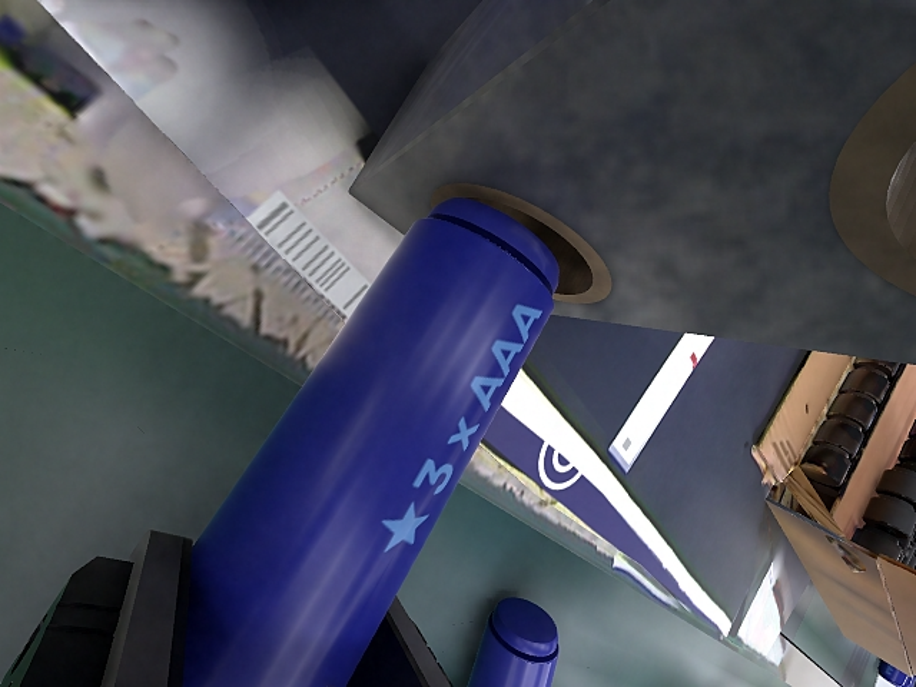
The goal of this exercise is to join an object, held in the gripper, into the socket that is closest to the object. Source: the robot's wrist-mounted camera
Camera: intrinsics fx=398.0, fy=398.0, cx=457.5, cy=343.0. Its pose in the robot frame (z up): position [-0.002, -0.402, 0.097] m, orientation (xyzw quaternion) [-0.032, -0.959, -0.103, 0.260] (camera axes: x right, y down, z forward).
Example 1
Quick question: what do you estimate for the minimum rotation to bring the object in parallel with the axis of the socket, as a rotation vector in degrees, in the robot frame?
[2, -1, 1]
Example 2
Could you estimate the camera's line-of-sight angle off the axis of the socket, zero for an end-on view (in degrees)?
69°
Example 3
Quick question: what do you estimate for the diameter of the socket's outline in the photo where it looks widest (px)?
164 px
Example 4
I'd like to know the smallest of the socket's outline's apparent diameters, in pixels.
63 px
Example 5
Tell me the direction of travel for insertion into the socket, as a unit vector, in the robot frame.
[-0.57, -0.82, 0.00]
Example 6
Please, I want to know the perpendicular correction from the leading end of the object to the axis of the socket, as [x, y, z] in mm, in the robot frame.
[-5.1, 3.6, -2.4]
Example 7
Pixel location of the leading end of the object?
[500, 239]
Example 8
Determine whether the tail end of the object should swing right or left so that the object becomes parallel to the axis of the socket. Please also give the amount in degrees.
right, 2°
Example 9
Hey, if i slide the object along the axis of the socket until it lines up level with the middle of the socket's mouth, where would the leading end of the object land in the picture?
[504, 233]
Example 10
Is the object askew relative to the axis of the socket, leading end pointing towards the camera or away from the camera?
towards
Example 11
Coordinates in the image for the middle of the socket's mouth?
[516, 251]
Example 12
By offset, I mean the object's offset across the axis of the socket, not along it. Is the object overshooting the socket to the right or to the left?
left
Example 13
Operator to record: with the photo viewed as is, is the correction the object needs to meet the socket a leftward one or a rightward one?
Rightward
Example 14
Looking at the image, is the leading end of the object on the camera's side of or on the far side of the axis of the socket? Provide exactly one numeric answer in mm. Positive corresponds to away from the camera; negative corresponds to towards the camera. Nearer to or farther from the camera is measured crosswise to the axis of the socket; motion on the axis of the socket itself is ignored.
-5.3
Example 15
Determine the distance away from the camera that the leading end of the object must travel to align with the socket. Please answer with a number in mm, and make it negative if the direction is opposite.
5.3
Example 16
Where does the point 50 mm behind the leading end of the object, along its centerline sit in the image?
[368, 454]
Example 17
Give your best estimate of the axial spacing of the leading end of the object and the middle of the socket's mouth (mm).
1.5 mm
